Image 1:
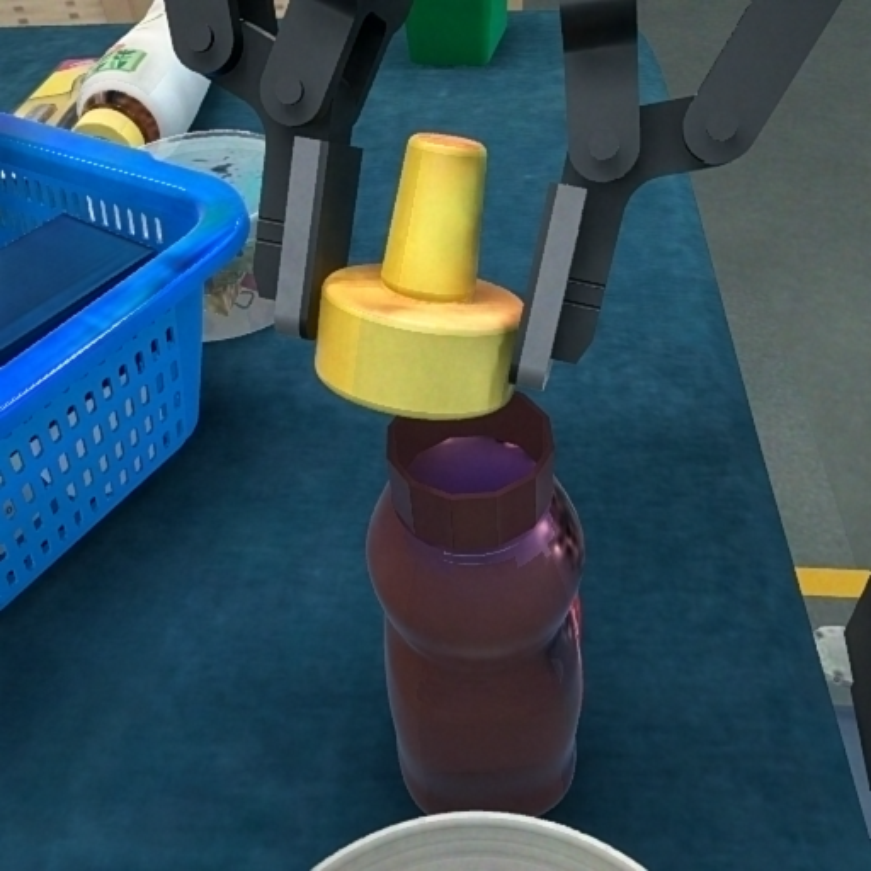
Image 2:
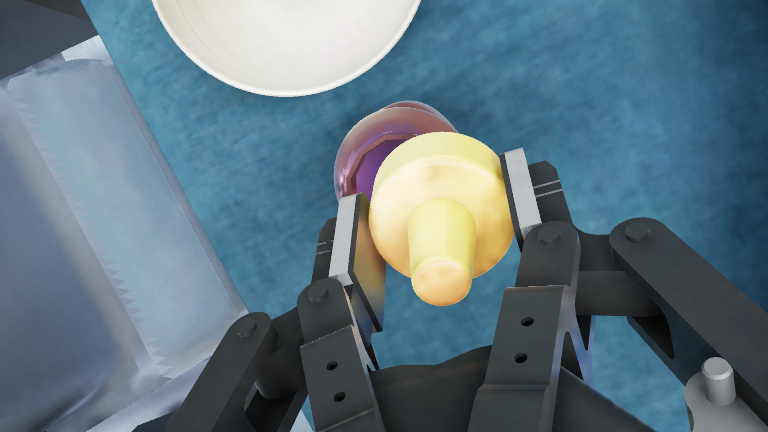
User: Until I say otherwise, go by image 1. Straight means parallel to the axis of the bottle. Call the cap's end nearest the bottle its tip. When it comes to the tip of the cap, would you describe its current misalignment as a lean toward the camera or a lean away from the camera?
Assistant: Toward
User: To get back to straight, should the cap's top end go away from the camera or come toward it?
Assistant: Toward
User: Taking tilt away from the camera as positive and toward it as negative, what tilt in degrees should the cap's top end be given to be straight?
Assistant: -19°
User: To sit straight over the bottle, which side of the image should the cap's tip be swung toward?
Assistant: Right
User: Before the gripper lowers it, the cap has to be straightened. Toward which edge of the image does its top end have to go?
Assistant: Left
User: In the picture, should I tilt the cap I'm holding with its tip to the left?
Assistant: No
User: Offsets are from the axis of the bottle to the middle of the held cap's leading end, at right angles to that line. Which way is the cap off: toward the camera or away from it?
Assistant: Away from the camera, 7 mm.
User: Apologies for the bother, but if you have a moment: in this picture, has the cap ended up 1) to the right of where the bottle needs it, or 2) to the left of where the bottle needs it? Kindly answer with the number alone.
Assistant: 2
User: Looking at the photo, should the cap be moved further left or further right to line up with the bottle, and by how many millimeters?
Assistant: Further right, 11 mm
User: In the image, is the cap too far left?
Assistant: Yes
